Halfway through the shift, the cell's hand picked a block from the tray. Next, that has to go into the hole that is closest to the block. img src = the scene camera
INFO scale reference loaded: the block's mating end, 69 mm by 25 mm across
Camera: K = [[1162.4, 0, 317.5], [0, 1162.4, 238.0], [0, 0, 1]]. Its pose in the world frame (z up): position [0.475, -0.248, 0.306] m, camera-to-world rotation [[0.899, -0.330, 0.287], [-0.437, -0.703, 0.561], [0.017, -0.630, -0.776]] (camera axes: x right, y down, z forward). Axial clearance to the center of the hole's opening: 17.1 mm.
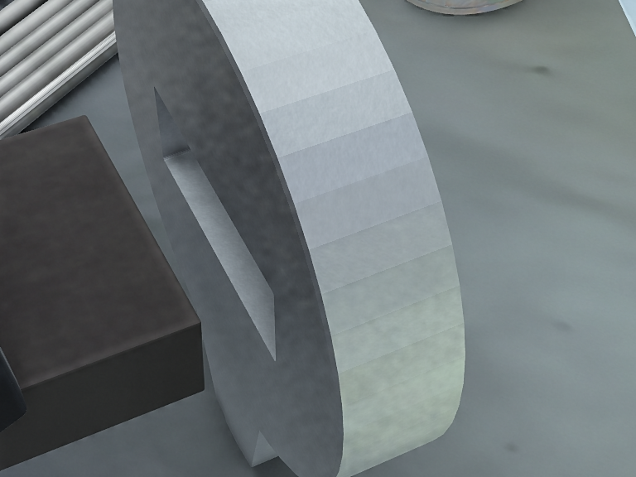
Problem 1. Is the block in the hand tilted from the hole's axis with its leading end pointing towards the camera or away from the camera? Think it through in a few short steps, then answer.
If it were straight, the block would be seen about 81° from end-on
It's seen about 79° from end-on
Its back end leans 81 - 79 = 2° towards the camera, so its leading end points away from the camera
=> Away

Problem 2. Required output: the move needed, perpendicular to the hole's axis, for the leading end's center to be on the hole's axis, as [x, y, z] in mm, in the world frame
[0.0, 0.3, 0.8]

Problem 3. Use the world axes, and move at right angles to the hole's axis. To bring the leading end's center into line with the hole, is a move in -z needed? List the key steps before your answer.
Move down in the image ≈ -0.7 mm, along [0.00, -0.78, -0.62]
Move away from the camera ≈ -0.4 mm, along [0.00, 0.62, -0.78]
z: -0.7 × -0.62 + -0.4 × -0.78 = 0.7 mm
=> No

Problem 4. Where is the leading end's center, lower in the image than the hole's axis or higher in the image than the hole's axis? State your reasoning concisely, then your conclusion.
Leading end at (143, 246), hole at (212, 219)
Gap along the axis ≈ 17.1 mm
Pushed straight in, it lands at (213, 222)
Its miss has a component of 3.1 px down in the image
Scale that way ≈ 4.31 px/mm
Offset = 3.1 / 4.31 = 0.7 mm
=> Lower

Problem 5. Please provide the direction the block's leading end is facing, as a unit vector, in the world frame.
[1.00, 0.02, -0.04]

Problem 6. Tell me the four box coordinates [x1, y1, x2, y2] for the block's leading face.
[85, 112, 206, 391]

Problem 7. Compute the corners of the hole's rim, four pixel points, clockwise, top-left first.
(153, 85), (273, 294), (275, 363), (163, 158)

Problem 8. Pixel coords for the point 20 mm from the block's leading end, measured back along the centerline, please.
(59, 275)

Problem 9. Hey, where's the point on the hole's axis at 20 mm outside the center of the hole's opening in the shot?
(131, 247)
